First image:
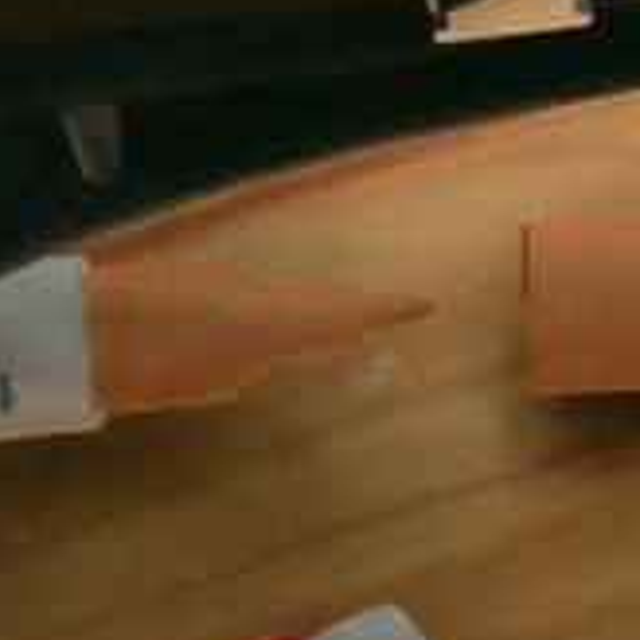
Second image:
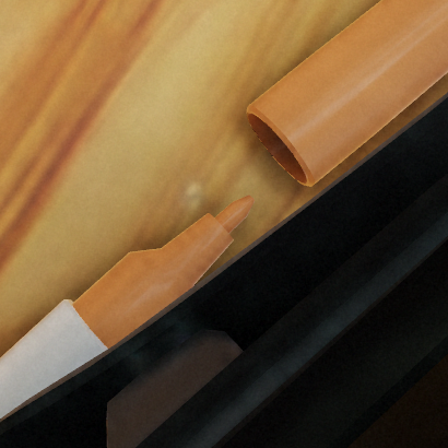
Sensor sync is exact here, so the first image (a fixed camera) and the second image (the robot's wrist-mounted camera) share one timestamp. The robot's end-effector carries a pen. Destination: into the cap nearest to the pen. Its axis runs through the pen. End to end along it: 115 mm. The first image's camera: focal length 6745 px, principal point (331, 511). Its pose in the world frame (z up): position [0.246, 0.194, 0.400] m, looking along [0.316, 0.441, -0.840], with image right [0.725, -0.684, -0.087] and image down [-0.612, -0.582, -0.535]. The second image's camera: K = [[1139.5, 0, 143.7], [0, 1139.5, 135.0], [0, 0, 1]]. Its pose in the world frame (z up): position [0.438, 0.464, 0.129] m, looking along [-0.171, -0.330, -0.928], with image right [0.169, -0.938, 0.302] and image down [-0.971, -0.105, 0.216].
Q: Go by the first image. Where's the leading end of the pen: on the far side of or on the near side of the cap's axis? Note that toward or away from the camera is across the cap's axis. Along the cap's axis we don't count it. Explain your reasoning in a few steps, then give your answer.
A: The first image: leading end at (432, 305), cap at (527, 306)
The second image: leading end at (252, 197), cap at (277, 148)
Let g be the gap along the axis, d the offset away from the first image's camera, and s the offset downward in the first image
s ≈ -0.3 mm
In the first image it looks 6.7 mm out along the axis: 1.0 g - 0.05 d = 6.7
In the second image it looks 2.6 mm across the axis (down is positive): -0.87 d + 0.5 s = 2.6
Solving: g = 6.5 mm, d = -3.2 mm
So: near side
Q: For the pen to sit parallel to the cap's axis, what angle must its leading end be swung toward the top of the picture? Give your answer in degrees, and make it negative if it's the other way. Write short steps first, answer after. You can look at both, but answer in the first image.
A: Leading end at (432, 305)
20 mm back along its center line: (149, 335)
If it were straight, that would be at (149, 315)
The difference has a component of 19.8 px toward the bottom of the picture
At about 14.22 px/mm, that's 19.8 / 14.22 = 1.4 mm
Its back end leans asin(1.4 / 20) = 4° that way, so its leading end points toward the top of the picture
So: -4
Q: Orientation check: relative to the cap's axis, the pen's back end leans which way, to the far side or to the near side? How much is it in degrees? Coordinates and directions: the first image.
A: near side, 2°
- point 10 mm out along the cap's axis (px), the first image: (386, 311)
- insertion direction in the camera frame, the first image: [1.00, -0.03, -0.08]
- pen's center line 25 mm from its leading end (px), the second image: (95, 342)
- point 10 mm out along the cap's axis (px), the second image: (213, 200)
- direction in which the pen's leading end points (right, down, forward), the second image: [0.74, -0.67, 0.07]
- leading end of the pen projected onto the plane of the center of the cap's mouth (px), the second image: (293, 163)
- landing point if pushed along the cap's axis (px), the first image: (524, 302)
